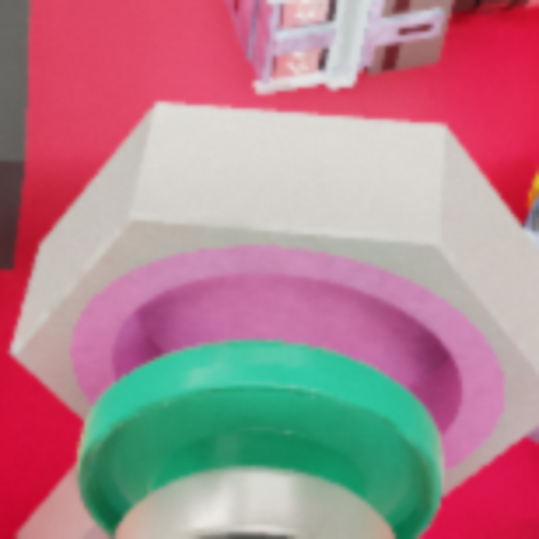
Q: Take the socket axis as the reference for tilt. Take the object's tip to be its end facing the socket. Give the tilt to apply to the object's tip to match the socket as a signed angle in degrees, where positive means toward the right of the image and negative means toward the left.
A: +4.4°
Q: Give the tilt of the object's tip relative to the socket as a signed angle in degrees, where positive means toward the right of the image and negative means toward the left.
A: -4.4°
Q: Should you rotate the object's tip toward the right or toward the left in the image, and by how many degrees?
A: Toward the right, 4.4°
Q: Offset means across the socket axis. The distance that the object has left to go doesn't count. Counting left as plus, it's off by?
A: 1.9 mm
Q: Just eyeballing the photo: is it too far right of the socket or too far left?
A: It's too far left.
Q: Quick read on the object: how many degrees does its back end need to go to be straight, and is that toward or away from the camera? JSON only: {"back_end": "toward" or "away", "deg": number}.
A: {"back_end": "away", "deg": 2.1}
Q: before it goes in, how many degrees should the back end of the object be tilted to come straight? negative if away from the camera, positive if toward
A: -2.1°
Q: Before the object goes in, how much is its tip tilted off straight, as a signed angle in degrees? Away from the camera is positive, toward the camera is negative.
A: +2.1°
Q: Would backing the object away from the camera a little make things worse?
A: No
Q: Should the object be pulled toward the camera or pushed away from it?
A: pushed
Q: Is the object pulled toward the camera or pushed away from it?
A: pulled
